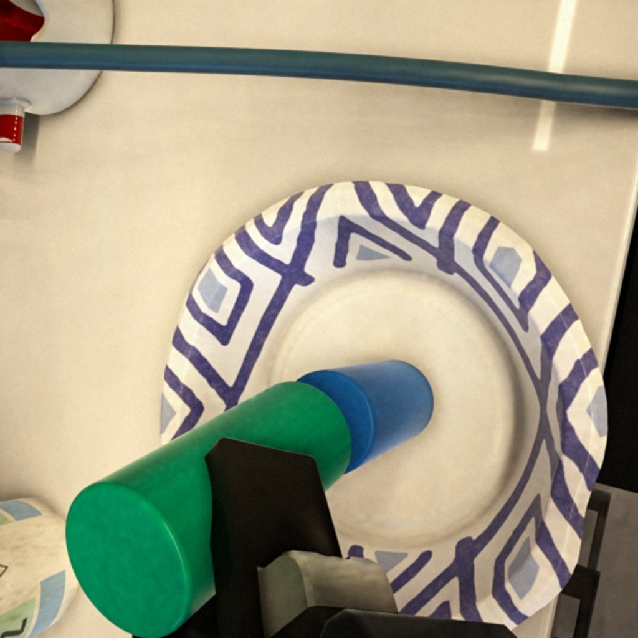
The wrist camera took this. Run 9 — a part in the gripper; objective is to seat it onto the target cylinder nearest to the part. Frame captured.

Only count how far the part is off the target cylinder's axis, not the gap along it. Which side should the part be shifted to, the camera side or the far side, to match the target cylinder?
The far side, 1.8 mm.
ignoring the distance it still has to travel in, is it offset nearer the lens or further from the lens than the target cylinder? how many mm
nearer the lens, 1.8 mm
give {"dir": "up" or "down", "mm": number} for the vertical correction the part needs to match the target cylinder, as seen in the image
{"dir": "up", "mm": 1.0}
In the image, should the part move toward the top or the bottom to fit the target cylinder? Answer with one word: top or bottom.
top
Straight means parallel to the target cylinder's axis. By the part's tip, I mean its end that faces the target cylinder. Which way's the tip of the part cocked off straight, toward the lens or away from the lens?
Toward
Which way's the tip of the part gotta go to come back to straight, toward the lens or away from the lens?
Away
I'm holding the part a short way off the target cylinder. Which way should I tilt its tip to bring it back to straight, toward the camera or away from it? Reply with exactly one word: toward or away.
away
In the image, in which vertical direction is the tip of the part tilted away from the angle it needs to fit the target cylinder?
Up
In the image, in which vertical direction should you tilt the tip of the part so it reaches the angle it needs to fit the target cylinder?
Down
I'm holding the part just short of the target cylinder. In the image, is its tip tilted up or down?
Up
